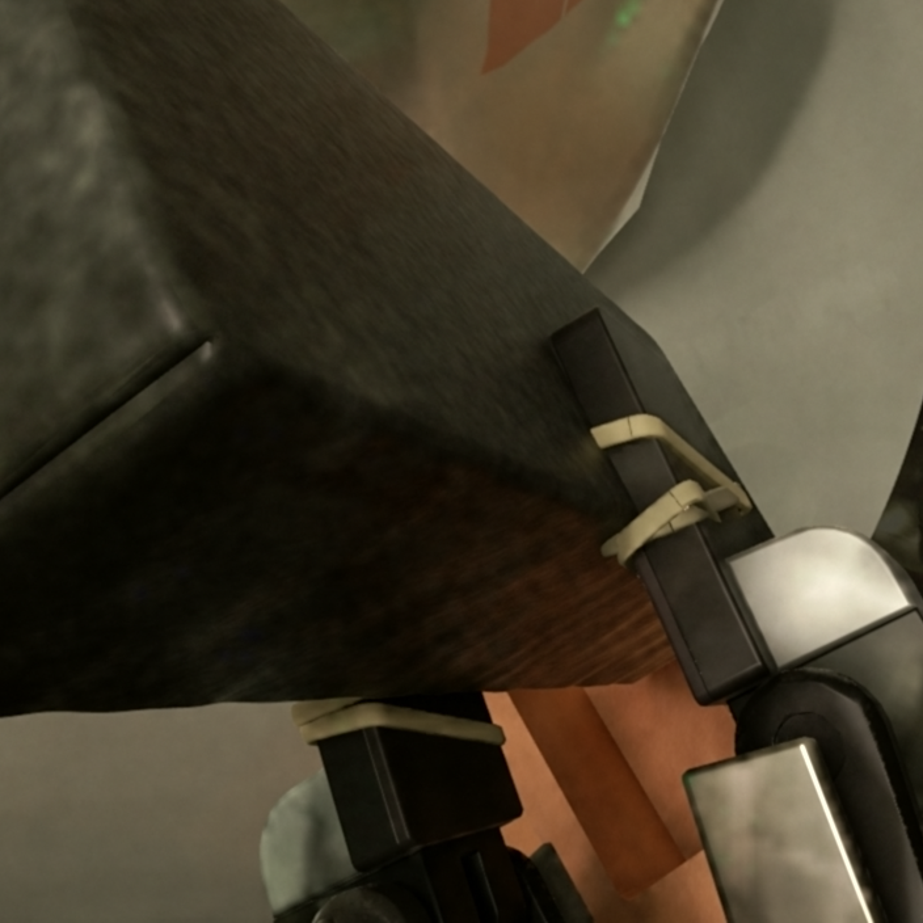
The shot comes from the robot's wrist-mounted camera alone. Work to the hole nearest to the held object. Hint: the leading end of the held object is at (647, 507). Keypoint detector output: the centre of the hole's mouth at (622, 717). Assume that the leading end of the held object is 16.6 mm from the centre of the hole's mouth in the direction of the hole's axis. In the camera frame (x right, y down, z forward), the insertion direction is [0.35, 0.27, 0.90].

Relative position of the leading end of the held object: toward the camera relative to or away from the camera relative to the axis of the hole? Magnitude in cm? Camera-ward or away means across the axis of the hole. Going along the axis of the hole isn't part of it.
Toward, 0.12 cm

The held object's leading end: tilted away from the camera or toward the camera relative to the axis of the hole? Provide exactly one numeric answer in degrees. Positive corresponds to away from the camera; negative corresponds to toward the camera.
0

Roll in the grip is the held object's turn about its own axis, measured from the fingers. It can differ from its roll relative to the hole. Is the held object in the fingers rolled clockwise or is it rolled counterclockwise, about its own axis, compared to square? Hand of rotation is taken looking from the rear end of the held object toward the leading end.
Counterclockwise

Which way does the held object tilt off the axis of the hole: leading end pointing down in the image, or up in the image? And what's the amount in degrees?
Up, 3 degrees

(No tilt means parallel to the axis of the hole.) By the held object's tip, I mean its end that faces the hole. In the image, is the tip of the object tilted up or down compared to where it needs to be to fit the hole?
up

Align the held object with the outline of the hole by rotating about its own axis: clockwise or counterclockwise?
Counterclockwise

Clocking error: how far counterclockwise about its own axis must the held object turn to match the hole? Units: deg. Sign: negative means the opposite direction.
6
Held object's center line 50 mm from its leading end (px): (510, 447)
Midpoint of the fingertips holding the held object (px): (464, 425)
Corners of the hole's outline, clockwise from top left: (484, 652), (620, 547), (781, 793), (624, 905)
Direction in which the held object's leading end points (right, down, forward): [0.36, 0.22, 0.91]
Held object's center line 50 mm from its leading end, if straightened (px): (512, 428)
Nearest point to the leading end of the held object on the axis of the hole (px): (586, 717)
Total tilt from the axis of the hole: 3 degrees
